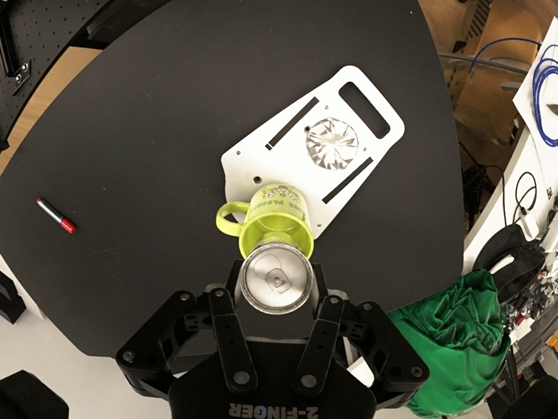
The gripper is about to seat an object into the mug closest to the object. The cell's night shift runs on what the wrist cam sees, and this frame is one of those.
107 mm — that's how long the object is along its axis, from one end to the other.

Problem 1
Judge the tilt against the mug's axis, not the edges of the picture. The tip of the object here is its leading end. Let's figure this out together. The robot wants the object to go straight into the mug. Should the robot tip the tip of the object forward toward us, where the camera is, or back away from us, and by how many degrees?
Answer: Forward toward us, 26 degrees.
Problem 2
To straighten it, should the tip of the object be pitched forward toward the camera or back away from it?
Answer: The tip should be pitched forward toward the camera.
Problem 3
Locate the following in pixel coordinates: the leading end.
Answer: (276, 253)
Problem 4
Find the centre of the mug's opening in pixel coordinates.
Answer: (276, 246)
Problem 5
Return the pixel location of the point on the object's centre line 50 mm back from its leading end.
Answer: (276, 263)
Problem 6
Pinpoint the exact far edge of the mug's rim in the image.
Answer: (274, 272)
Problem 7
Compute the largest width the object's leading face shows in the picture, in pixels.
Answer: 46 px
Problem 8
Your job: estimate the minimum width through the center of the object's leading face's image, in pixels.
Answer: 45 px
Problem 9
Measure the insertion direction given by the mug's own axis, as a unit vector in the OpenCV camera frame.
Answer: [0.02, -0.43, 0.90]
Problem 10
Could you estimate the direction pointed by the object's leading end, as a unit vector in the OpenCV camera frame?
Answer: [-0.01, 0.00, 1.00]
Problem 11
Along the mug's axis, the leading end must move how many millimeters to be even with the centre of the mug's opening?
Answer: 14.4 mm
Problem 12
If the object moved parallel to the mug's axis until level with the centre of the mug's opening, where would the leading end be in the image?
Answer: (276, 246)
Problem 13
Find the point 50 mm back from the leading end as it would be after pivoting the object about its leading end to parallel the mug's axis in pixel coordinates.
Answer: (274, 284)
